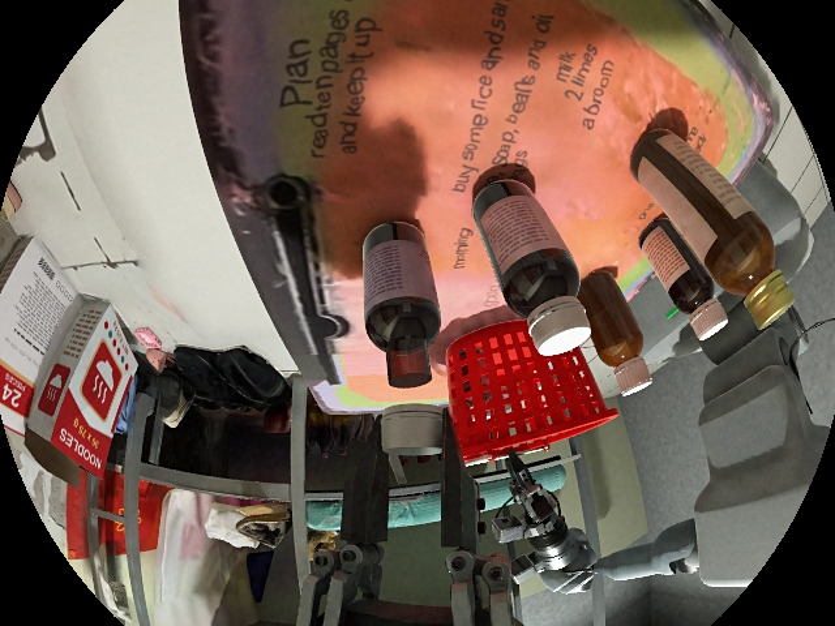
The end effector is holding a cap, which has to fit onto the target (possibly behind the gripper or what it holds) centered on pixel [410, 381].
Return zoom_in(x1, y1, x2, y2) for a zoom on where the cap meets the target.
zoom_in(340, 340, 480, 480)
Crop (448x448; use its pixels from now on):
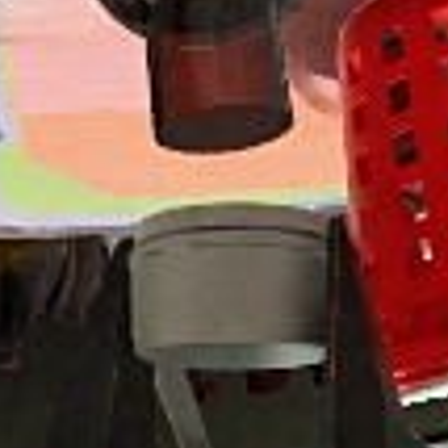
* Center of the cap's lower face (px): (236, 229)
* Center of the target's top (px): (224, 130)
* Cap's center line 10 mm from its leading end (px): (237, 296)
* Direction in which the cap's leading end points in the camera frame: [-0.01, -0.82, 0.57]
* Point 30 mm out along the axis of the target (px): (248, 322)
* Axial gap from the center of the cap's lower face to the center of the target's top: 16.7 mm
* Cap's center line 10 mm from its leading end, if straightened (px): (245, 296)
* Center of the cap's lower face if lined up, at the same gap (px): (237, 235)

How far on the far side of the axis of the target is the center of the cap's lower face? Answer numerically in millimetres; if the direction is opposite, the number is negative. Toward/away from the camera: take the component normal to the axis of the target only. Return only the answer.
-3.9

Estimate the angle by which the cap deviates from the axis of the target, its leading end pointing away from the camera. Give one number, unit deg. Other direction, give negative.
+2

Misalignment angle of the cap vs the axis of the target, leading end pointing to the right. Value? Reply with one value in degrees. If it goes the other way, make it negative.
+7

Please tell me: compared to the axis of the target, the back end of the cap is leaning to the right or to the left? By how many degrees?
7° left
